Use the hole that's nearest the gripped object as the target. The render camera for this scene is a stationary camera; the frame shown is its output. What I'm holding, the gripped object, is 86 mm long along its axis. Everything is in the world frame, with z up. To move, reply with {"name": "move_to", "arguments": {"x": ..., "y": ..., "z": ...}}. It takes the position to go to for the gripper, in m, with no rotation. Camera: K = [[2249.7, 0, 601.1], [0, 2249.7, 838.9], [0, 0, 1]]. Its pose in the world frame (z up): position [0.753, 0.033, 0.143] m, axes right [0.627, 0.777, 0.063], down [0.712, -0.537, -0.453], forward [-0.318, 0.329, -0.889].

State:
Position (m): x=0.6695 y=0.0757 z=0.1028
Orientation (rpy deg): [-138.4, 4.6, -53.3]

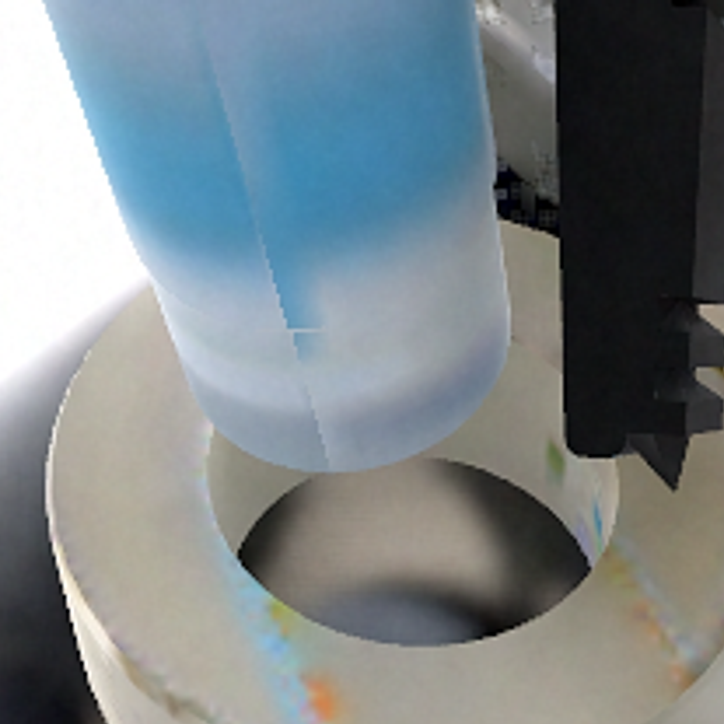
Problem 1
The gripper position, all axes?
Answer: x=0.6695 y=0.0757 z=0.1028
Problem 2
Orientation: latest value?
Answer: [-138.4, 4.6, -53.3]
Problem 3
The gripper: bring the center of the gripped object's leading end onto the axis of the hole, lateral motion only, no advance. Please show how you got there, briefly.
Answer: Now at x=0.6695 y=0.0757 z=0.1028
Move by x=0.0071 y=0.0000 z=0.0000
x: 0.6695 + 0.0071 = 0.6766
y: 0.0757 + 0.0000 = 0.0757
z: 0.1028 + 0.0000 = 0.1028
=> {"name": "move_to", "arguments": {"x": 0.6766, "y": 0.0757, "z": 0.1028}}
